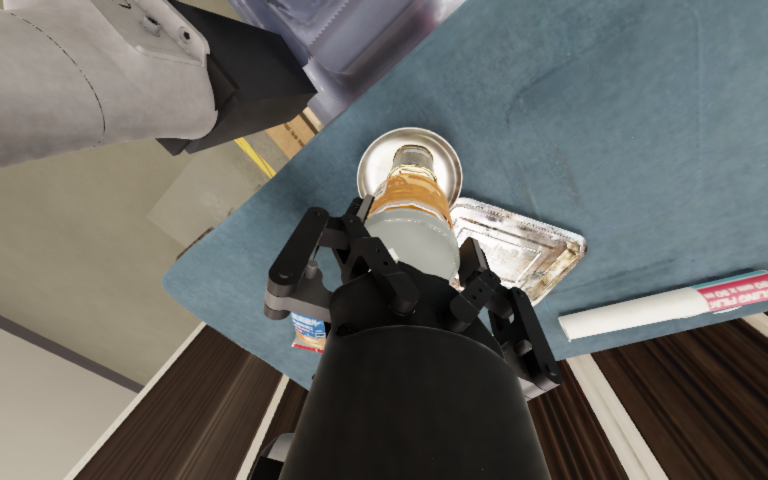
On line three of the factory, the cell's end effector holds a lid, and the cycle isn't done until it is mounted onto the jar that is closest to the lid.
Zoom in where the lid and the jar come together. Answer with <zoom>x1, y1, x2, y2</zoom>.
<zoom>350, 170, 510, 330</zoom>
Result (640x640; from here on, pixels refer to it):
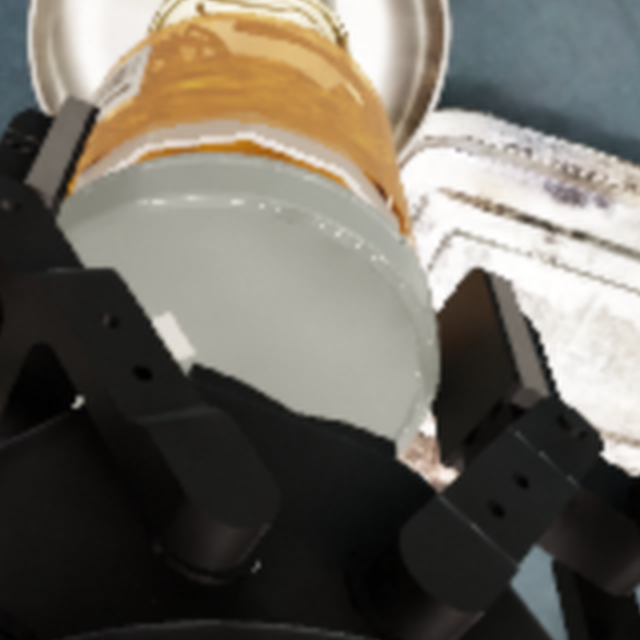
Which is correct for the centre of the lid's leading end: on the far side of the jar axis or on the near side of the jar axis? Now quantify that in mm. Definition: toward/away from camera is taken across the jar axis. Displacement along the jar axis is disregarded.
far side, 0.1 mm
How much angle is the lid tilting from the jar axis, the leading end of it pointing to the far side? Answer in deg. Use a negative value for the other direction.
-5
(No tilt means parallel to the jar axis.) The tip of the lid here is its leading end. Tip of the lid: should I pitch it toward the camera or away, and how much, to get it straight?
Away, 5°
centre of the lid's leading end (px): [217, 332]
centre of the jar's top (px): [222, 299]
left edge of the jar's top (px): [44, 285]
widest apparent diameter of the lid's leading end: 424 px
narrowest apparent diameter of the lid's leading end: 317 px
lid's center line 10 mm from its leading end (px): [214, 366]
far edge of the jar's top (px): [212, 434]
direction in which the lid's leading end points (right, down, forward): [0.14, -0.62, 0.77]
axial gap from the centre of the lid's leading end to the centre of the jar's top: 11.8 mm
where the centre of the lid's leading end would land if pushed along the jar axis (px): [220, 299]
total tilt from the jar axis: 5°
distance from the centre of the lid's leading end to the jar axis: 0.4 mm
